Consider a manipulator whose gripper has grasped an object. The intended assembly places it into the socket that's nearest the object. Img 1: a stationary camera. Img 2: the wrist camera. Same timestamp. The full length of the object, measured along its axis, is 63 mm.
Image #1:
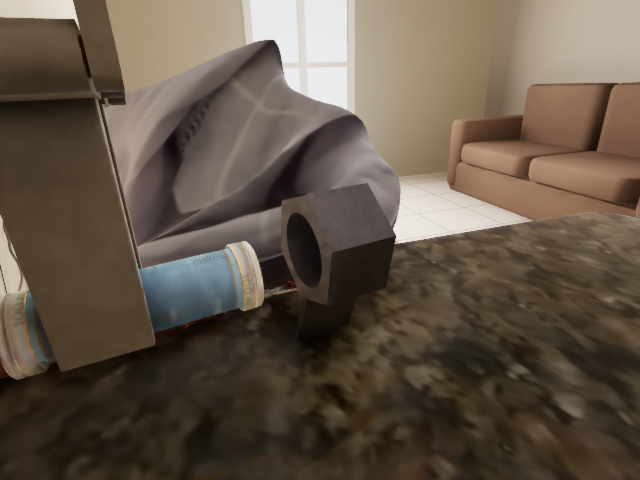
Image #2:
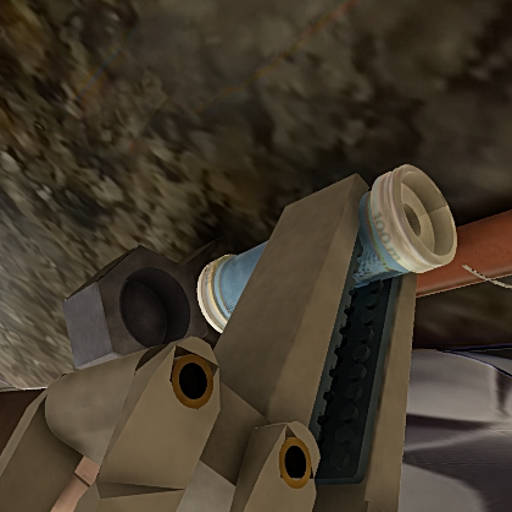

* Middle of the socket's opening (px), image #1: [302, 250]
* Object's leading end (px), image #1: [253, 273]
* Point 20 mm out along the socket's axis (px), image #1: [234, 267]
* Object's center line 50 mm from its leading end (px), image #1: [61, 322]
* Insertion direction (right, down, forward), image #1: [0.87, -0.21, 0.44]
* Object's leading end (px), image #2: [226, 298]
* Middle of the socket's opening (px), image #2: [155, 307]
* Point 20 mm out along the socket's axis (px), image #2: [201, 286]
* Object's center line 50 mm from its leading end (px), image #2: [381, 233]
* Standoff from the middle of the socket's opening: 11.8 mm
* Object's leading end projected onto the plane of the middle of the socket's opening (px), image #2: [199, 309]
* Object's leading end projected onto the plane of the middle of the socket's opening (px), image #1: [288, 264]
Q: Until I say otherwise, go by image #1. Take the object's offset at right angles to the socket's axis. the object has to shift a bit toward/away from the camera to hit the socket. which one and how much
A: toward, 14.1 mm
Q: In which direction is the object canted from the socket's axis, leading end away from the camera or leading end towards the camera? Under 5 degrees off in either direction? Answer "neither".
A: neither
